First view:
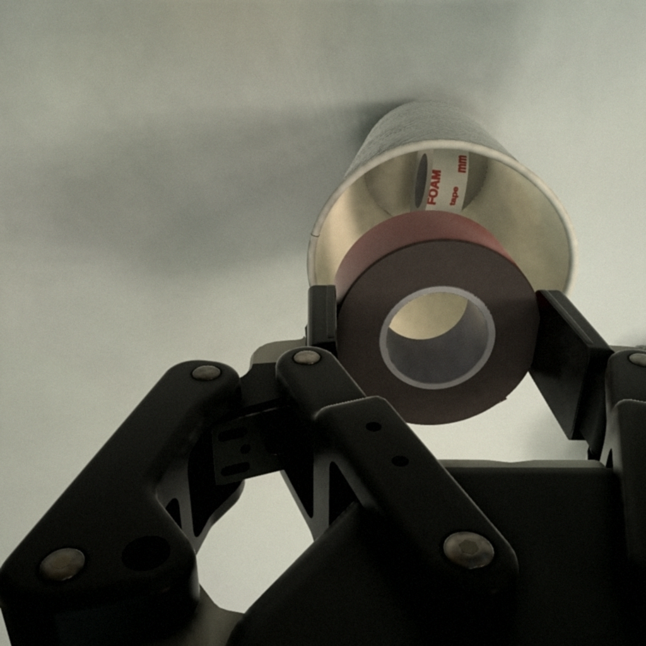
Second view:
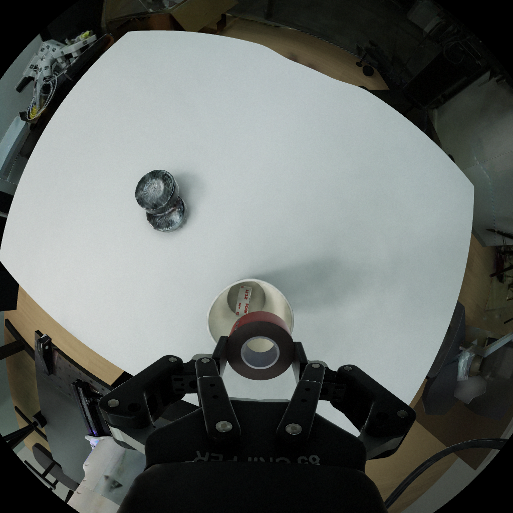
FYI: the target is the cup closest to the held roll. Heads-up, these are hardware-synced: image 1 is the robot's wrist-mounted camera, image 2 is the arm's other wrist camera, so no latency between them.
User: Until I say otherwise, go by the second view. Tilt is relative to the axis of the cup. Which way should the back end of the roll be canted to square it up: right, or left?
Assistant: It should be canted right.
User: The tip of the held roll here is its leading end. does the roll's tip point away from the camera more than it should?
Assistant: no
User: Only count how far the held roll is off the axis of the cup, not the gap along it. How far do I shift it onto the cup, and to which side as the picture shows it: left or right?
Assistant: 5 mm to the left
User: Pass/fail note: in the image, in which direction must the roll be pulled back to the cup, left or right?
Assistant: Left
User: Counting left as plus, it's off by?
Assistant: -5 mm
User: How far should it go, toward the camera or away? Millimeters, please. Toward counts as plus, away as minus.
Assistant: +7 mm
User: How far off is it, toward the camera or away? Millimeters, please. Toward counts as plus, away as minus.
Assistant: -7 mm
